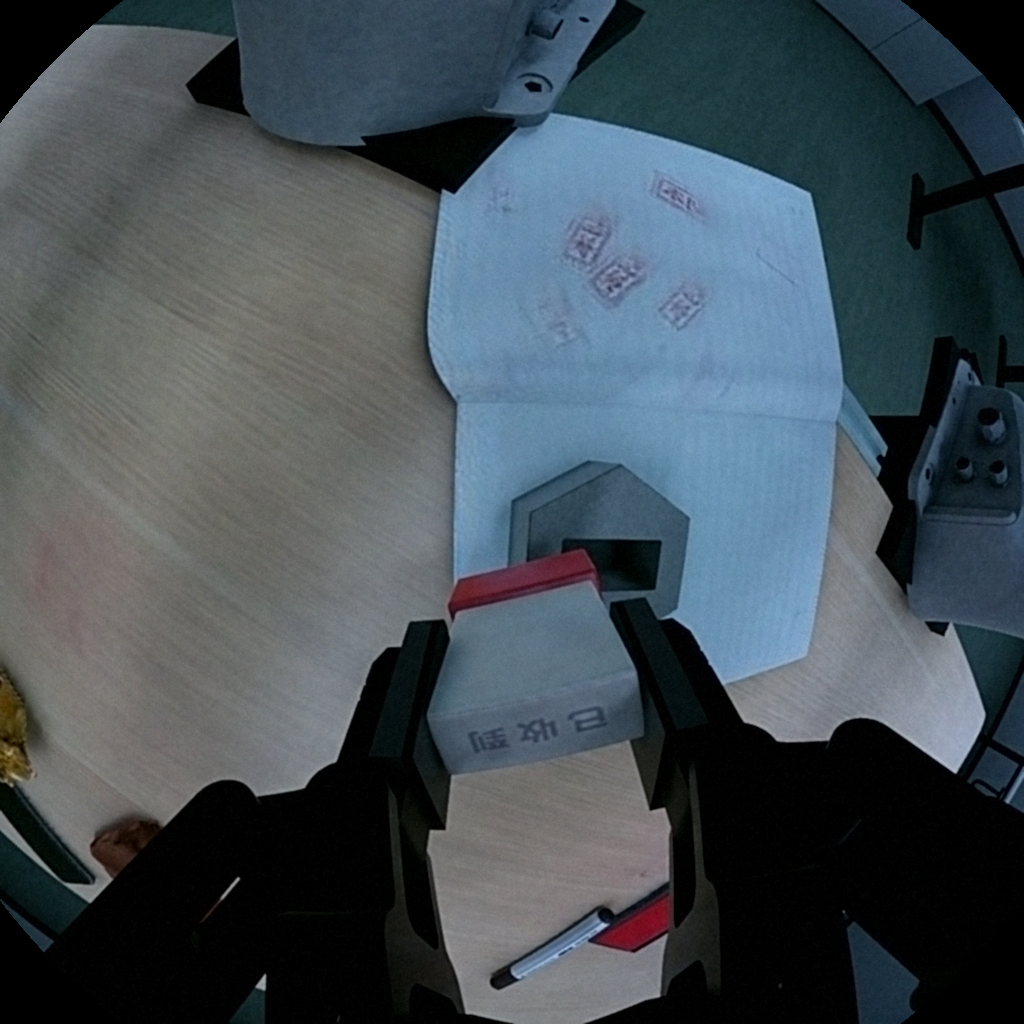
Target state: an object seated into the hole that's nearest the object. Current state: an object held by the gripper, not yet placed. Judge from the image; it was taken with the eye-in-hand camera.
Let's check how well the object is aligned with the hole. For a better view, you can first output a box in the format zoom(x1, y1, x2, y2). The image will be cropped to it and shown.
zoom(210, 350, 760, 900)
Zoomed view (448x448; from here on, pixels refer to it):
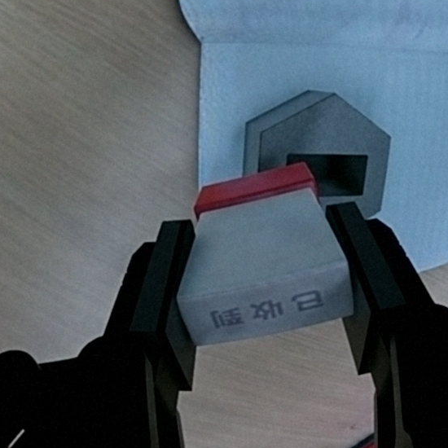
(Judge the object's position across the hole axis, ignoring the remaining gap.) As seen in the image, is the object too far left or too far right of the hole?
Too far left
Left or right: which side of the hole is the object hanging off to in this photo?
left
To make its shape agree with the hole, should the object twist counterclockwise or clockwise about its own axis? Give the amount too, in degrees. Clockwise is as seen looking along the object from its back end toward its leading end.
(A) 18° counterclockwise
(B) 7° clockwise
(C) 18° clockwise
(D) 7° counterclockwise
C
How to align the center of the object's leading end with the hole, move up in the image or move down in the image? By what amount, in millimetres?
up, 0.7 mm
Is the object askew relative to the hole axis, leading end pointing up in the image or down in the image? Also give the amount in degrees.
up, 1°
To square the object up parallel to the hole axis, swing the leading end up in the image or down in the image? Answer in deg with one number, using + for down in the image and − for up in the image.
1
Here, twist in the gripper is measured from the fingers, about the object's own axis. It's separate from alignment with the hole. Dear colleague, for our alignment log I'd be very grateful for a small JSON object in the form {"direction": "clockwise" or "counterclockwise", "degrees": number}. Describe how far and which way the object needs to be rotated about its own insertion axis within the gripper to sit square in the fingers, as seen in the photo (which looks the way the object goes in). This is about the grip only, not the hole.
{"direction": "clockwise", "degrees": 8}
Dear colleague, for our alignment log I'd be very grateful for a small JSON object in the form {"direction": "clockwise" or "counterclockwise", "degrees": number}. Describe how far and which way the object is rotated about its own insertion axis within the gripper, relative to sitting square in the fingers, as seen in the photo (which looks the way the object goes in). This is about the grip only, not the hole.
{"direction": "counterclockwise", "degrees": 8}
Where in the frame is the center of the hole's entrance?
[327, 175]
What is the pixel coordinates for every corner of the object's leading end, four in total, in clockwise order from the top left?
[200, 186], [304, 160], [314, 207], [214, 231]
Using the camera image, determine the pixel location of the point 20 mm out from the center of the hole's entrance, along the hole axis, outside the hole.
[347, 189]
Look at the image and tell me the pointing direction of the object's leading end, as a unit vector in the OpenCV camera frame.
[0.01, -0.17, 0.99]
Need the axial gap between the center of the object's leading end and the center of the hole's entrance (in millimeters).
19.7 mm
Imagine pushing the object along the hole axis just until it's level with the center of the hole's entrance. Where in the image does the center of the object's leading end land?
[248, 182]
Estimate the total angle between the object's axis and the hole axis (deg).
11°
